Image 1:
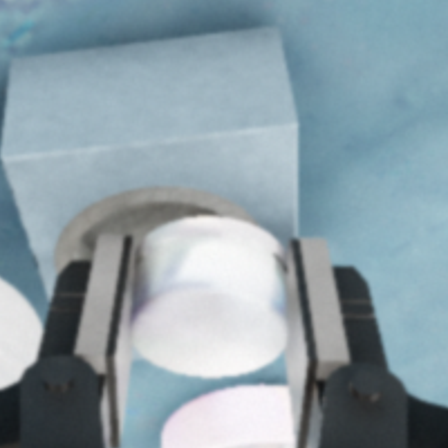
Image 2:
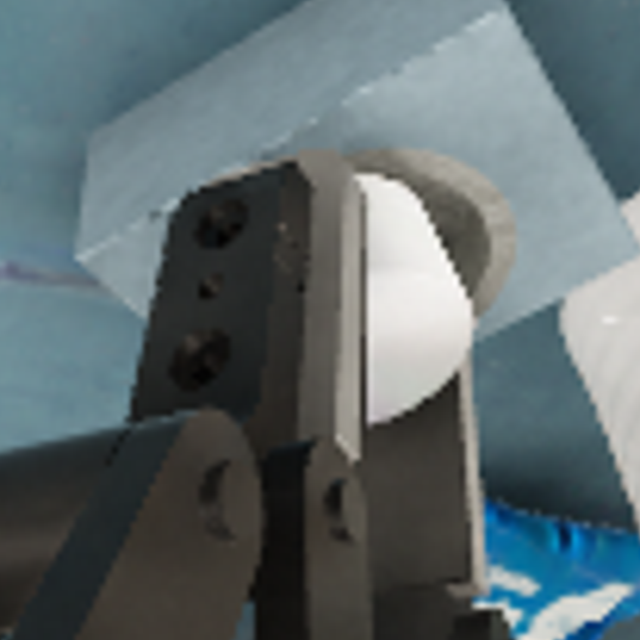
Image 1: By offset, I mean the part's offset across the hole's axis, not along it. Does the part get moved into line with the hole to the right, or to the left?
left
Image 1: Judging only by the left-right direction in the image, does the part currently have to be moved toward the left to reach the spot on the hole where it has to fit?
Yes
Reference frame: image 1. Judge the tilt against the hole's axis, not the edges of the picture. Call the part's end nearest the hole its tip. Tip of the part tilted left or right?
Right
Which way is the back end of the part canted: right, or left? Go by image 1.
It's canted left.
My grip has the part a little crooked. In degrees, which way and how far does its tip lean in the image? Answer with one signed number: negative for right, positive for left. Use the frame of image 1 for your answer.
-6°
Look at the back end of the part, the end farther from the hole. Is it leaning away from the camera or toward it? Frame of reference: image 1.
Away
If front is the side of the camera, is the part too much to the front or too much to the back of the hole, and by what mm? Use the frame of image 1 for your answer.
Too much to the front, 3.1 mm.
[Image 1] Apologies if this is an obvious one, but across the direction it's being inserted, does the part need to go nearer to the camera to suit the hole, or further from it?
further
